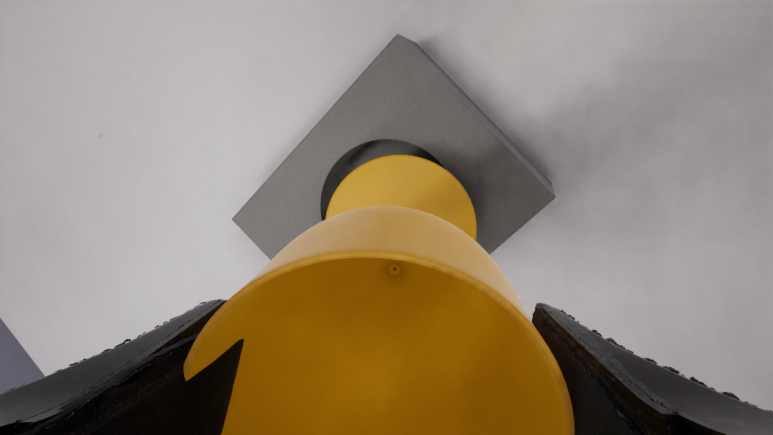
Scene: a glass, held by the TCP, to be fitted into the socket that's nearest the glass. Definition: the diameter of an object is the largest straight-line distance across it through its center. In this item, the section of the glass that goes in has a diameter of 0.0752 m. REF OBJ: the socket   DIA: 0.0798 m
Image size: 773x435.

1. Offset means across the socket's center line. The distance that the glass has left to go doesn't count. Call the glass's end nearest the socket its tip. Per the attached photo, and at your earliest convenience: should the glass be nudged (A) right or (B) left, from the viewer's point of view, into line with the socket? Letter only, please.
B
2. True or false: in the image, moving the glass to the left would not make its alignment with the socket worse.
True
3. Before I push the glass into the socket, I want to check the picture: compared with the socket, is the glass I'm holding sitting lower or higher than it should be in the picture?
lower
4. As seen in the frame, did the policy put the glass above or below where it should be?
Below
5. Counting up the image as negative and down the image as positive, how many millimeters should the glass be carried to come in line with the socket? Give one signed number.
-2 mm
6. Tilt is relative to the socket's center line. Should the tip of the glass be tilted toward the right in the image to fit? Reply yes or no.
yes
